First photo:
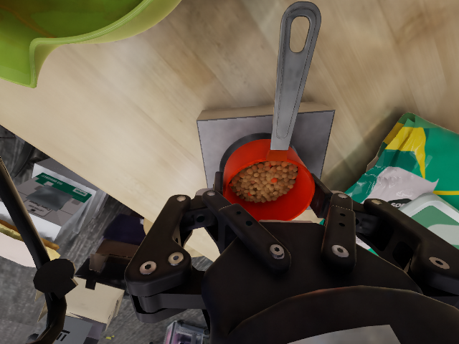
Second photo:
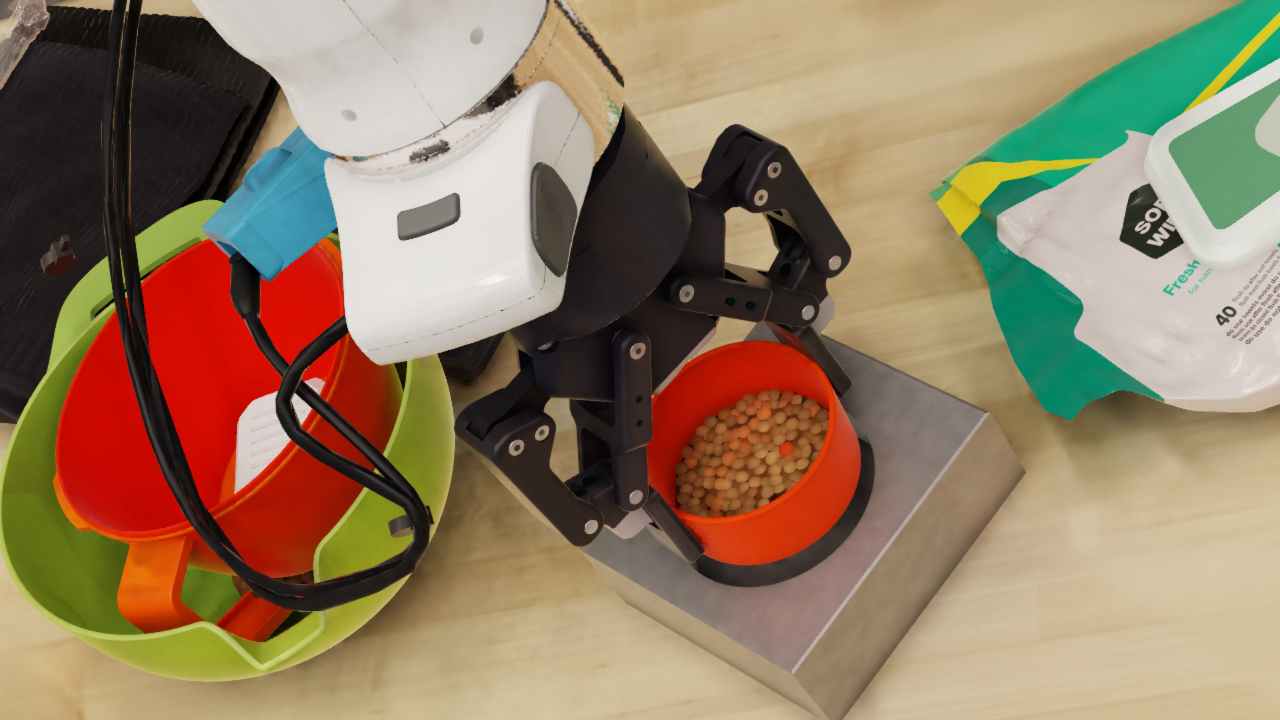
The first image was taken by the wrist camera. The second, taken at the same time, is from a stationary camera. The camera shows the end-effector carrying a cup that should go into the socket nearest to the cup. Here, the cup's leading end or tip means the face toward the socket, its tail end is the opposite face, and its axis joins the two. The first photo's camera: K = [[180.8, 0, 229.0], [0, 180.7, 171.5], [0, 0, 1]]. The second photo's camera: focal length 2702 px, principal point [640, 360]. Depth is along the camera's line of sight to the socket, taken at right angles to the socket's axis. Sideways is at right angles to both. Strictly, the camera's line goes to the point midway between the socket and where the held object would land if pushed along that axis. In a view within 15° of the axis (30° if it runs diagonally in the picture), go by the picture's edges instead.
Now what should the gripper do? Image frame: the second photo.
Swing the cup's tail end 3° away from the camera, pivoting on its leading end. Then push it straight in.
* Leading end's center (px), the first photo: [261, 173]
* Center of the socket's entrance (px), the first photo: [259, 171]
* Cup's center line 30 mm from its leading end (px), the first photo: [267, 194]
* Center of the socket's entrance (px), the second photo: [771, 490]
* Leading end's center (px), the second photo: [765, 476]
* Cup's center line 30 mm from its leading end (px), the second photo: [736, 433]
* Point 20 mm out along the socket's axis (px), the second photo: [749, 461]
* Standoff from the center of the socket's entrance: 6.2 mm
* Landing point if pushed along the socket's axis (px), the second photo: [771, 485]
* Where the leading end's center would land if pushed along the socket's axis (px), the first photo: [260, 170]
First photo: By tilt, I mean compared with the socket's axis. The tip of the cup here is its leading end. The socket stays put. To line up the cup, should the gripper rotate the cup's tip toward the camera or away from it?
Rotate the tip 4° away from the camera.
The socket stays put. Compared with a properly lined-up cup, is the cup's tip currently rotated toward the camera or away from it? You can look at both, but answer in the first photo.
The tip is rotated 4° toward the camera.
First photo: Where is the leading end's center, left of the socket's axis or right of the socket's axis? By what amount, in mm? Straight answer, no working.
Right, 1.8 mm
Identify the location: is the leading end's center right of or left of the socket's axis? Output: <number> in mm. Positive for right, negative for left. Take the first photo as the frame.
+1.8
